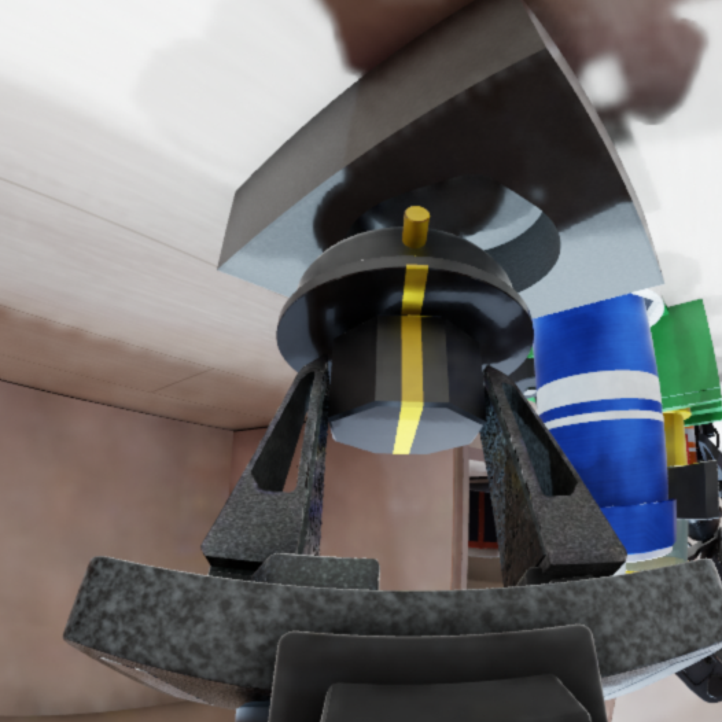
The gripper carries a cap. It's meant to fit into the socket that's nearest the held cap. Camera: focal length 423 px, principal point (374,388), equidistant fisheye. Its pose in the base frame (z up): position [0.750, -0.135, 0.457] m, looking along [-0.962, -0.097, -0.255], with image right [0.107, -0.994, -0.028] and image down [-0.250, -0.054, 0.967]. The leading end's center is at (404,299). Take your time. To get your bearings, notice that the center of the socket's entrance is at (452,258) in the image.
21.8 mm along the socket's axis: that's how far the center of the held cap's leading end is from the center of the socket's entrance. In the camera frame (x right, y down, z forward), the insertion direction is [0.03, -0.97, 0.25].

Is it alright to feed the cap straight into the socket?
Not yet. Swing the cap's tail end 10° to the far side, pivoting on its leading end. Shift the cap 16.9 mm right and 9.9 mm to the far side. Then slide it straight in.
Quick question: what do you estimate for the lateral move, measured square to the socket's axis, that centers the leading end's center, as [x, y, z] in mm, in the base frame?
[-5.6, -18.7, 0.0]
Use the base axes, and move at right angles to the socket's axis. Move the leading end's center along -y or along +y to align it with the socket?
-y
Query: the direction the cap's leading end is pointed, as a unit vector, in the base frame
[-0.17, -0.02, -0.99]
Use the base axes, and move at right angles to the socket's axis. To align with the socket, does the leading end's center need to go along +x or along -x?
-x
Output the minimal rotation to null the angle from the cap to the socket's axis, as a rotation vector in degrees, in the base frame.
[1, -10, 0]
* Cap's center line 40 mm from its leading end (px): (405,414)
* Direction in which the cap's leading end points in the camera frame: [0.03, -0.91, 0.42]
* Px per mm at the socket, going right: 2.7
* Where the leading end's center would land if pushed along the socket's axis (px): (404,244)
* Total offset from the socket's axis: 19.6 mm
